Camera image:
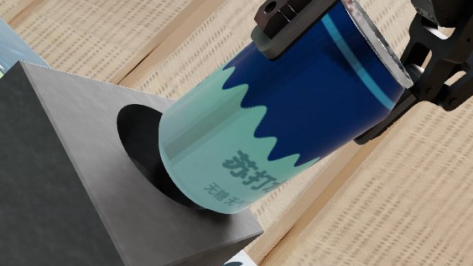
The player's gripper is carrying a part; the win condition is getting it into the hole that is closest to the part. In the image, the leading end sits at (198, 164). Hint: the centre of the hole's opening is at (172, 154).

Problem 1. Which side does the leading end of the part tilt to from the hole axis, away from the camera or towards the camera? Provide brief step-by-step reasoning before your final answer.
If it were straight, the part would be seen about 66° from end-on
It's seen about 58° from end-on
Its rear end leans 66 - 58 = 8° towards the camera, so its leading end points away from the camera
=> away

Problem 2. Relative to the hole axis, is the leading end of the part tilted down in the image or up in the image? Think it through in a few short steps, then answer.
Leading end at (198, 164)
50 mm back along its center line: (270, 113)
If it were straight, that would be at (268, 104)
The difference has a component of 7.3 px down in the image
At about 1.98 px/mm, that's 7.3 / 1.98 = 3.7 mm
Its rear end leans asin(3.7 / 50) = 4° that way, so its leading end points up in the image
=> up

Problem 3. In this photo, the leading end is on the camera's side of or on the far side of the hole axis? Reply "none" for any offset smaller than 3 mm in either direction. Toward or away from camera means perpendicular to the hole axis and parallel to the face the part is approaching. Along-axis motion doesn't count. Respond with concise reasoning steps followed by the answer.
Leading end at (198, 164), hole at (172, 154)
Gap along the axis ≈ 6.1 mm
Pushed straight in, it lands at (189, 171)
Its miss has a component of 1.8 px away from the camera
Scale that way ≈ 0.86 px/mm
Offset = 1.8 / 0.86 = 2.1 mm
=> none

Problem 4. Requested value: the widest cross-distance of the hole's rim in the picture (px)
133

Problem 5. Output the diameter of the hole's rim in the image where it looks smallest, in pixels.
61

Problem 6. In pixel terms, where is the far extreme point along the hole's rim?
(193, 138)

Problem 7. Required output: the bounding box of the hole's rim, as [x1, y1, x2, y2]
[116, 104, 218, 209]

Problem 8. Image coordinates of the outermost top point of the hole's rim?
(127, 105)

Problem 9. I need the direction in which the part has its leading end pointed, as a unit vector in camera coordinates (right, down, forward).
[-0.79, 0.55, 0.28]
